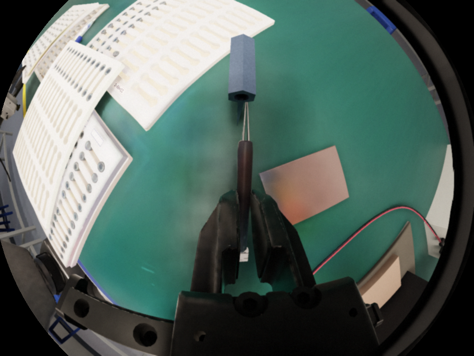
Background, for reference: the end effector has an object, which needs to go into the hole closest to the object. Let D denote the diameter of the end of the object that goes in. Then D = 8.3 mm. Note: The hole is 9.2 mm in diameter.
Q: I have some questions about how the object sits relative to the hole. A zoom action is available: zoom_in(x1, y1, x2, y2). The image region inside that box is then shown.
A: zoom_in(200, 60, 300, 160)
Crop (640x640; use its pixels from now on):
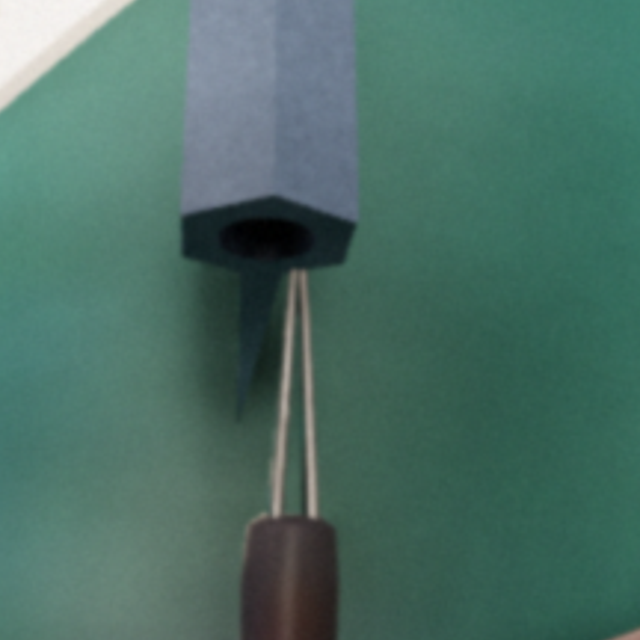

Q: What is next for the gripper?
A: Swing the object's rear end 14.3° toward the camera, pivoting on its leading end. Move the object 3 mm left and 5 mm away from the camera. Then slide it straight in.

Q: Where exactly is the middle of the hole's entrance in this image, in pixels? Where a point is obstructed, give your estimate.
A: [266, 239]

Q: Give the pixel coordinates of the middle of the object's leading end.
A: [298, 269]

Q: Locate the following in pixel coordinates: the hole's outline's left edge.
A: [217, 239]

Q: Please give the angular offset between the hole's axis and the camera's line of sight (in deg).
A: 63.6°

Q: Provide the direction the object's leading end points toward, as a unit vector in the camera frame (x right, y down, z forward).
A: [0.02, -0.96, -0.26]

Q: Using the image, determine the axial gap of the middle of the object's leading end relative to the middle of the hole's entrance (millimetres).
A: 6 mm

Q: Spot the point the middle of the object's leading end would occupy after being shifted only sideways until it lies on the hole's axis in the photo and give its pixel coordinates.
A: [265, 292]

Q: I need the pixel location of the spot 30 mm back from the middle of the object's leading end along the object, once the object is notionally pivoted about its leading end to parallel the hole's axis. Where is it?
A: [294, 605]

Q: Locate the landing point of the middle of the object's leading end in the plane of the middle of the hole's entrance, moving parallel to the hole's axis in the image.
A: [299, 215]
